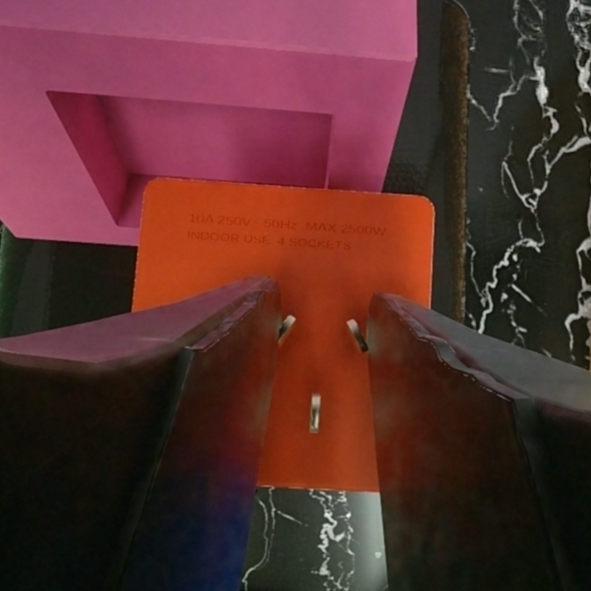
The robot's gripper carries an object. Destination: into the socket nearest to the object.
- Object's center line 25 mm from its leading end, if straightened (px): (287, 309)
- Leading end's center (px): (295, 217)
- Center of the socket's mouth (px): (208, 179)

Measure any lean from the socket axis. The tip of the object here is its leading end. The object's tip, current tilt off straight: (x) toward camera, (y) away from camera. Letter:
x

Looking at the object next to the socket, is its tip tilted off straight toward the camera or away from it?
Its tip is tilted off toward the camera.

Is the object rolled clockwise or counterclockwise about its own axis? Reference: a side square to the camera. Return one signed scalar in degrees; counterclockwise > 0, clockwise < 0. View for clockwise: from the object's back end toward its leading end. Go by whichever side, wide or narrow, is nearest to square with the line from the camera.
2.6
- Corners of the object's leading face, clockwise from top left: (147, 174), (432, 195), (395, 246), (200, 232)
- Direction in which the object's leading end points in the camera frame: [0.06, -0.99, 0.11]

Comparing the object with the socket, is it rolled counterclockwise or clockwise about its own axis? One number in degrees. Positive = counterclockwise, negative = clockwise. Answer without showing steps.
1.2

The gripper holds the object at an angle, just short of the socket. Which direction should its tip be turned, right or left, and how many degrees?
Right, 1.9 degrees

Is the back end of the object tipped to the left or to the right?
right
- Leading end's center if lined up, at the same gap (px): (203, 209)
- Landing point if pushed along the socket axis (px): (297, 187)
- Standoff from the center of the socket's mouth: 9 mm
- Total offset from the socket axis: 23 mm
